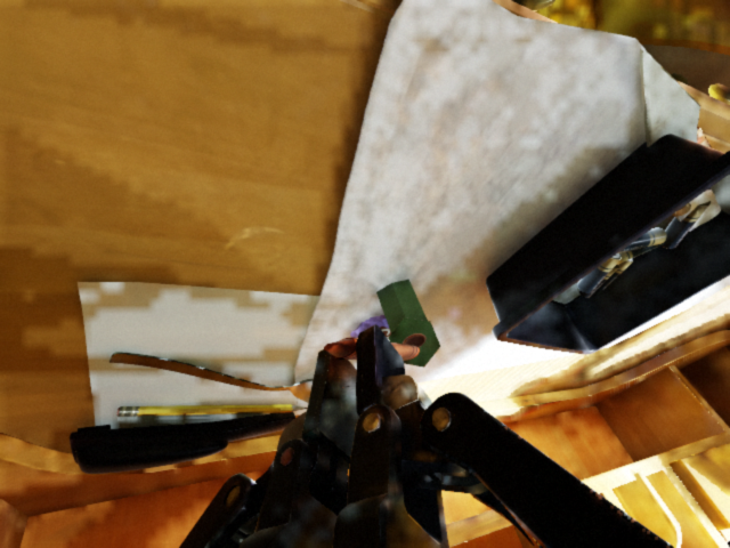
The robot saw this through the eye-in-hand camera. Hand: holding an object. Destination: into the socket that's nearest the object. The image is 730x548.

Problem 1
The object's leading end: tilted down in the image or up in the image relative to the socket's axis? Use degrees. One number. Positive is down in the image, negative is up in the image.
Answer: 1
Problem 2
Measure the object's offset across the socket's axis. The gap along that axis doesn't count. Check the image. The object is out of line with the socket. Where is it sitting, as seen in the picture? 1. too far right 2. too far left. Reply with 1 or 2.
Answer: 2
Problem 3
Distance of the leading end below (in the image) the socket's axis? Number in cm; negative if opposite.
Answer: 0.64
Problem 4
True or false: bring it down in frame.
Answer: False
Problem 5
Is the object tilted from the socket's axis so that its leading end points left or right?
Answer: right
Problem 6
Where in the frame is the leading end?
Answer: (409, 352)
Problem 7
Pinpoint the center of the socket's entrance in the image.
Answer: (414, 341)
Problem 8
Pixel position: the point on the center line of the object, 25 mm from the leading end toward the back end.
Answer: (393, 351)
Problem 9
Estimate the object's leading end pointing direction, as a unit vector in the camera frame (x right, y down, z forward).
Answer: [0.43, 0.22, 0.87]
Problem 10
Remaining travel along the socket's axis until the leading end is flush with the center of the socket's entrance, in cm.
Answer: Unclear from nearly end-on: roughly 0.00 to 1.80 cm. A side view would help.
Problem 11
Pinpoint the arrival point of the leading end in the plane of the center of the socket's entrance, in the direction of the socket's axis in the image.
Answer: (410, 353)
